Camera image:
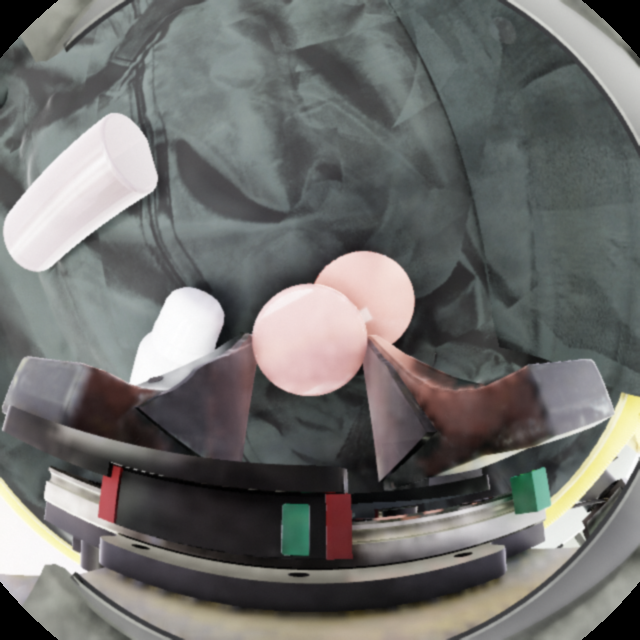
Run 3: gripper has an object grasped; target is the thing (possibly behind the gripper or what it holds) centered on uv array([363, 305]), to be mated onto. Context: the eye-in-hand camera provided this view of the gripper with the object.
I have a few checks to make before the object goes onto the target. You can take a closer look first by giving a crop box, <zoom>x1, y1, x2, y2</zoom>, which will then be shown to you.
<zoom>120, 170, 460, 510</zoom>
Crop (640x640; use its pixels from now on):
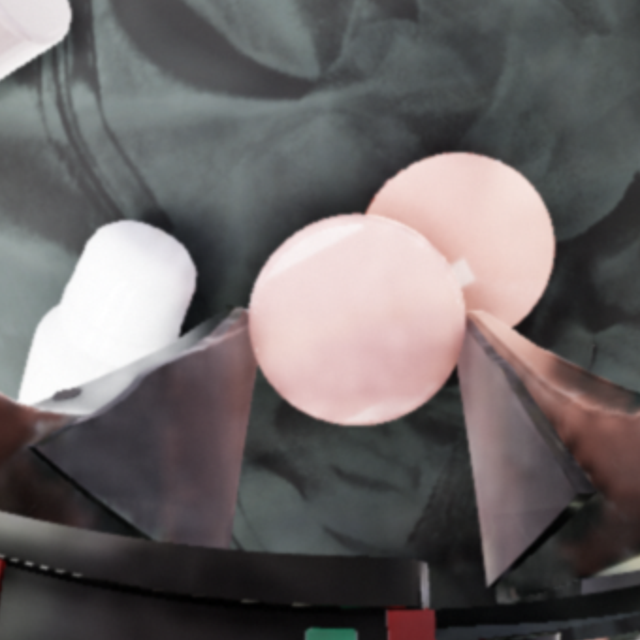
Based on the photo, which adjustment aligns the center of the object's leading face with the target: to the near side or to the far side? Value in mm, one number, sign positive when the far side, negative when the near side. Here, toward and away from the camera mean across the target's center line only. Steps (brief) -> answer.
Leading end at (357, 319), target at (458, 255)
Gap along the axis ≈ 7.9 mm
Pushed straight on, it lands at (357, 309)
Its miss has a component of 24.6 px to the far side
Scale that way ≈ 3.38 px/mm
Offset = 24.6 / 3.38 = 7.3 mm
So: -7.3
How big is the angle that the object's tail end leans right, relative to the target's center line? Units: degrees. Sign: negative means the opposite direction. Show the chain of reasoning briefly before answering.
Leading end at (357, 319)
10 mm back along its center line: (357, 330)
If it were straight, that would be at (357, 334)
The difference has a component of 1.5 px right
At about 3.94 px/mm, that's 1.5 / 3.94 = 0.4 mm
Its tail end leans asin(0.4 / 10) = 2° that way, so its leading end points left
So: 2
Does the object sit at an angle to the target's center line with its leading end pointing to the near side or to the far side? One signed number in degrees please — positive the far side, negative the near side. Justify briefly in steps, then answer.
If it were straight, the object would be seen about 22° from end-on
It's seen about 16° from end-on
Its tail end leans 22 - 16 = 6° to the near side, so its leading end points to the far side
So: 6
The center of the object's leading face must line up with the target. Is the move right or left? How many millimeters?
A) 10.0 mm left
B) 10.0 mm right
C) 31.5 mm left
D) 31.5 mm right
D
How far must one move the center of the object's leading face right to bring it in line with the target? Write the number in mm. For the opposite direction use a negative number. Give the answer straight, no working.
31.5
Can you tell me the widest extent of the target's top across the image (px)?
202 px
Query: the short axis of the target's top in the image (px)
192 px
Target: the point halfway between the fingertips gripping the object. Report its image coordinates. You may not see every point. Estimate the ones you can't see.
(357, 304)
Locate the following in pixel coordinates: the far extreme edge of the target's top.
(479, 344)
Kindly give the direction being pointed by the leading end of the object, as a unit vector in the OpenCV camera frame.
[-0.04, -0.20, 0.98]
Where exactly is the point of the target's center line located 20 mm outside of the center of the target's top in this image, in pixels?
(473, 276)
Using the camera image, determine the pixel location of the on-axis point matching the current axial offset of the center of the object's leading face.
(464, 263)
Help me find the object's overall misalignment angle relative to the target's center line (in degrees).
6 degrees
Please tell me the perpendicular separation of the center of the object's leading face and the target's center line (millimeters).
32.4 mm
